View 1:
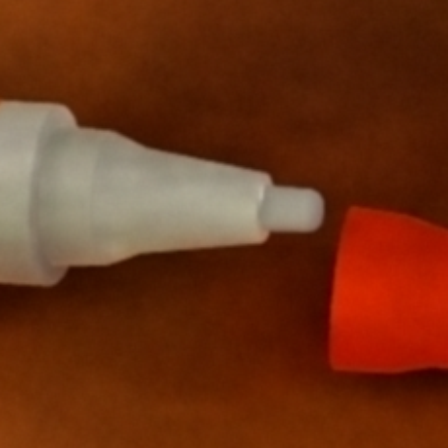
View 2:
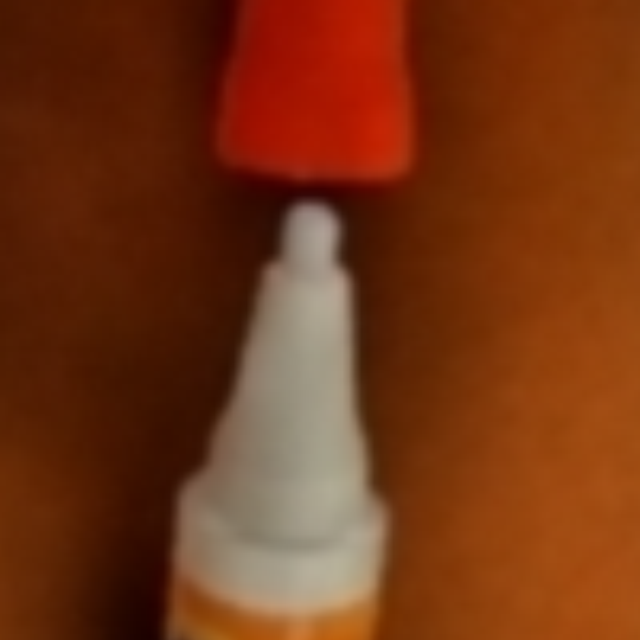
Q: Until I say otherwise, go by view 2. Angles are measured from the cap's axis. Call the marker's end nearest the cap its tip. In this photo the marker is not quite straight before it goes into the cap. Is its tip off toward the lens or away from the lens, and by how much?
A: Toward the lens, 5.1°

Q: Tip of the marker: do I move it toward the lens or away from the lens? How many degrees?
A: Away from the lens, 5.1°

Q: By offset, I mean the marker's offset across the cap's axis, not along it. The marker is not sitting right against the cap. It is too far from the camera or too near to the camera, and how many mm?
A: Too near to the camera, by 9.6 mm.
